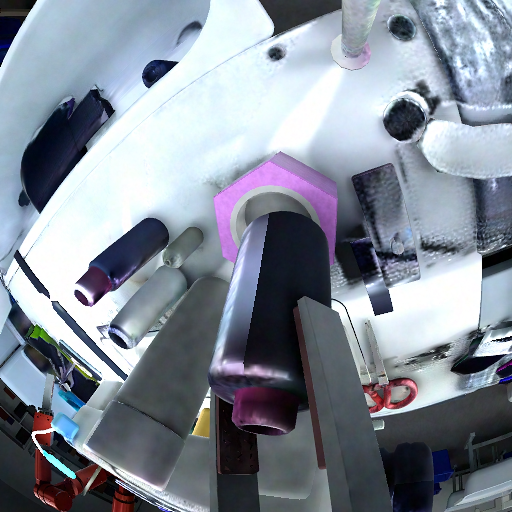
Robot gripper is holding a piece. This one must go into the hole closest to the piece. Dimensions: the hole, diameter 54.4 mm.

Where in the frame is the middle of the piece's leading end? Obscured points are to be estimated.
(284, 246)
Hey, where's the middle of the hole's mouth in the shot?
(274, 230)
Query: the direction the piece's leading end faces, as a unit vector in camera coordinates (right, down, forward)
[0.14, -0.62, 0.77]
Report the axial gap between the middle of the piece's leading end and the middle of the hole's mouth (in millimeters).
16.5 mm
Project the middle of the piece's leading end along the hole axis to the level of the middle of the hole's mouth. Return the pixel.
(288, 234)
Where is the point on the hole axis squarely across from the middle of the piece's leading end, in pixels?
(268, 242)
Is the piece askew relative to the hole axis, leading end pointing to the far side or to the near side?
near side
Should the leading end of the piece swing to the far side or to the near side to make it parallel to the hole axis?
far side
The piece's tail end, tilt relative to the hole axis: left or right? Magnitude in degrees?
right, 9°
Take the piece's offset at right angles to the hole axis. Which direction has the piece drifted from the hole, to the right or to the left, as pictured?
It has drifted to the right.
